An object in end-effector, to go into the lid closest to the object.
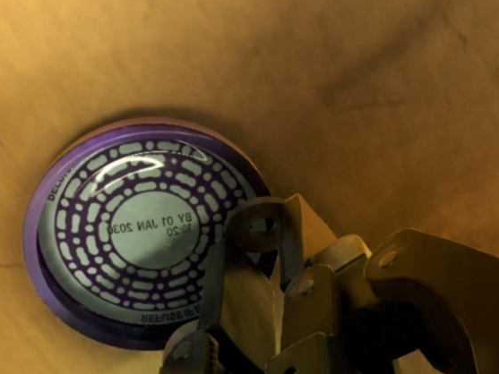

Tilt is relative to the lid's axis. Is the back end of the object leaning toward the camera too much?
No
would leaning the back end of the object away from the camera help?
no
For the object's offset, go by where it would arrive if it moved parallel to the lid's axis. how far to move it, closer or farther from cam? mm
farther, 4.9 mm
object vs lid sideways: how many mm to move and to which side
28.3 mm, left
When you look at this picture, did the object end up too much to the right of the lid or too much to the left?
right
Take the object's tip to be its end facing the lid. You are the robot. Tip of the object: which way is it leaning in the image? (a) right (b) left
b
